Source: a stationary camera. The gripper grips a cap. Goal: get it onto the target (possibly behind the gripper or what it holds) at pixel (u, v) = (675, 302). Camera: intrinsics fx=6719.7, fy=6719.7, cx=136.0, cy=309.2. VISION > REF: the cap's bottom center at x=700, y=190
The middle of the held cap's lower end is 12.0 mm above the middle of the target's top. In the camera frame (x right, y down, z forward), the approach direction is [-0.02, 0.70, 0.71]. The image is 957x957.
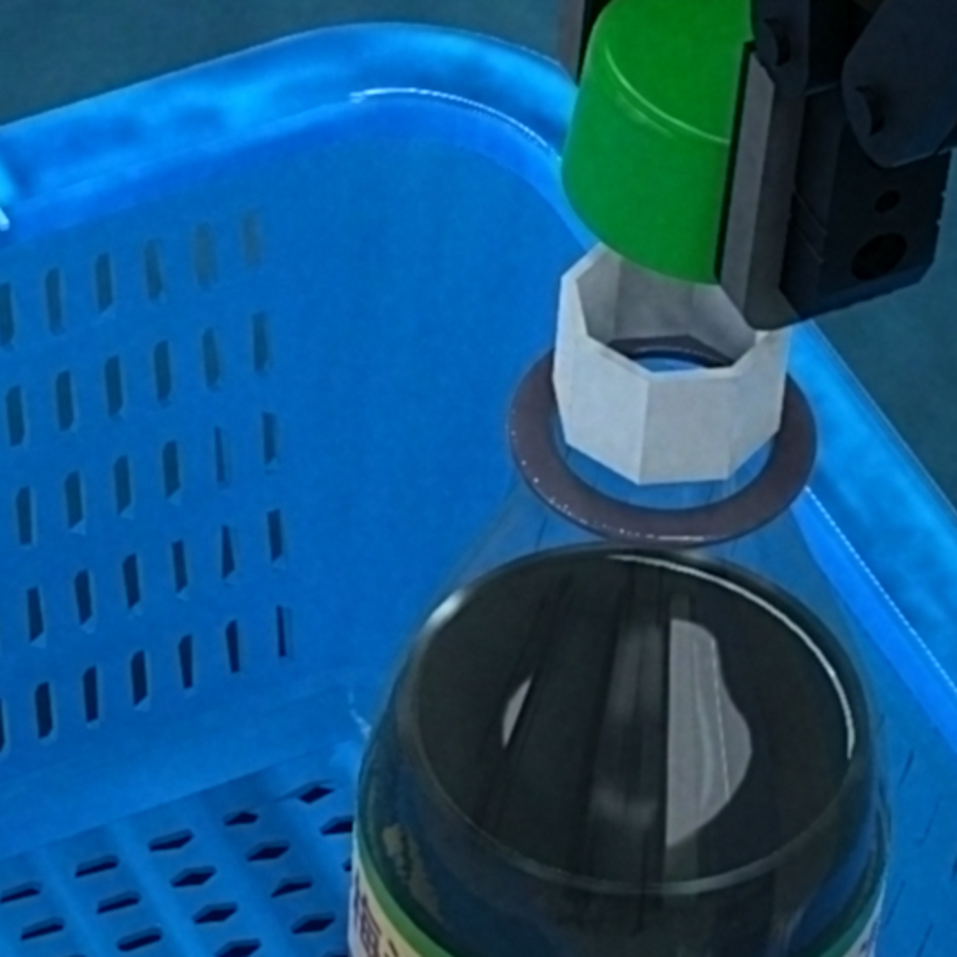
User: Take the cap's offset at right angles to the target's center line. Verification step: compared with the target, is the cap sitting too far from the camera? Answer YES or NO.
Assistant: YES

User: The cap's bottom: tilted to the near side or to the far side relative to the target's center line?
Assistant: near side

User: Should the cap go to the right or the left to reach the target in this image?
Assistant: The left

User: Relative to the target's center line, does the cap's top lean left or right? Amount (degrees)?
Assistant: right, 6.5°

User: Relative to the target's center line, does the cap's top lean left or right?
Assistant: right

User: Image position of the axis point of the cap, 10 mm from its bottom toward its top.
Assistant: x=718, y=119

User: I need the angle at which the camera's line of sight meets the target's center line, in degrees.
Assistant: 45.2°

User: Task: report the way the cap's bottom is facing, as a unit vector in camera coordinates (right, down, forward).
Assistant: [-0.14, 0.74, 0.66]

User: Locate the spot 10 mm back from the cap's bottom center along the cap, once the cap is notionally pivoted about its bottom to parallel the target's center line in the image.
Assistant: x=707, y=122

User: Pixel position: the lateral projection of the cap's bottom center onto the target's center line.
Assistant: x=683, y=222

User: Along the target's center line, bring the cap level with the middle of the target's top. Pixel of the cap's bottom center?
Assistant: x=692, y=269
